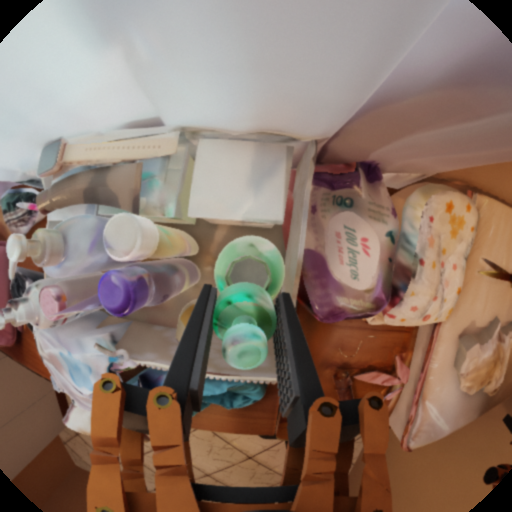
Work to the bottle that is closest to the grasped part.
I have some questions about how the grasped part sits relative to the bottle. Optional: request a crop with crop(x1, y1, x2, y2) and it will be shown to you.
crop(150, 190, 340, 380)
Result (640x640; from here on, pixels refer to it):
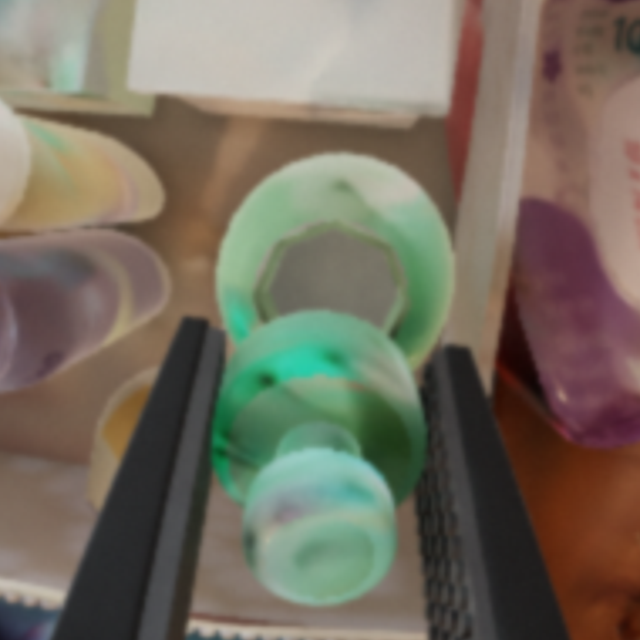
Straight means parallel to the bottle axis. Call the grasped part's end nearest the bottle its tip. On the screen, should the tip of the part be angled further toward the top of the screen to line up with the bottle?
No
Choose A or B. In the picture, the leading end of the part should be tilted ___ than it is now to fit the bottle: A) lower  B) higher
A
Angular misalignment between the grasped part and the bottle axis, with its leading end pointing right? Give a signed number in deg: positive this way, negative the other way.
-2.5
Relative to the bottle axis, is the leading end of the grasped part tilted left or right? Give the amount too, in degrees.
2.5 deg left
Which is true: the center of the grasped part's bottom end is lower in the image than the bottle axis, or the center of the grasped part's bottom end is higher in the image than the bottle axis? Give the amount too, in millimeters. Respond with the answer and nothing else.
16 mm lower
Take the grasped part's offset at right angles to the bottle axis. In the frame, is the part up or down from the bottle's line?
It's down from the line in the frame.
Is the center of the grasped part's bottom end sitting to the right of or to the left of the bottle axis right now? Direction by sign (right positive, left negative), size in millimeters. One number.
-2
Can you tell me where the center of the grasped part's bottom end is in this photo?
[318, 401]
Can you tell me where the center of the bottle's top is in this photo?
[332, 300]
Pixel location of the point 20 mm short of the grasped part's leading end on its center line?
[318, 463]
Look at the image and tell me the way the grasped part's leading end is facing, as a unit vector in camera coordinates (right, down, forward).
[-0.05, -0.25, 0.97]
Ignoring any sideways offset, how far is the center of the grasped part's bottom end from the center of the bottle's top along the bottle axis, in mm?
Hard to tell when looking along the axis: roughly 0 to 13 mm. A look from the side would settle it.
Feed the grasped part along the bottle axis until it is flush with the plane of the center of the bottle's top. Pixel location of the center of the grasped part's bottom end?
[320, 391]
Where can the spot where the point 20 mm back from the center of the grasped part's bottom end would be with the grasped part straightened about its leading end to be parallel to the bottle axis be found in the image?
[312, 436]
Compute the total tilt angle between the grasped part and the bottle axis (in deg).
13.0
